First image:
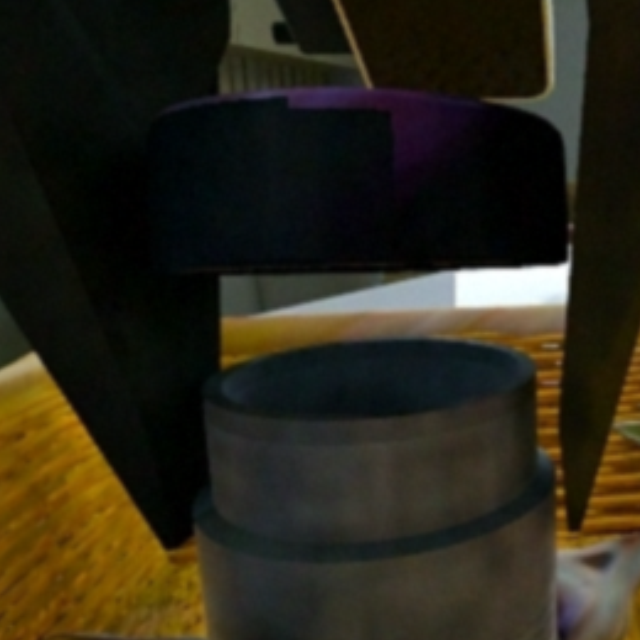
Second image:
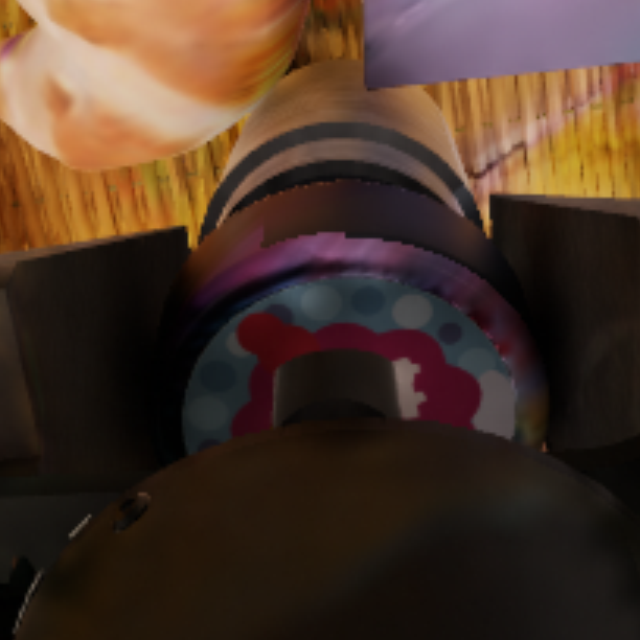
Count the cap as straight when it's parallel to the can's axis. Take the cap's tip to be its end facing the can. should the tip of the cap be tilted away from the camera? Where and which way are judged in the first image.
yes

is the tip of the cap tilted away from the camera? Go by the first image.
no

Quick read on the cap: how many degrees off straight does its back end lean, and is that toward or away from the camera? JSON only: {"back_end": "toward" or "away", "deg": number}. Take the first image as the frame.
{"back_end": "away", "deg": 8}

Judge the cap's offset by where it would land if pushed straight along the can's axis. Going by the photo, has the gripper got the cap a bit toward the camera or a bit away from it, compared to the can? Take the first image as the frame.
A bit away from the camera, 3 mm.

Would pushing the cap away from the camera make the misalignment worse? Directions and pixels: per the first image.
Yes
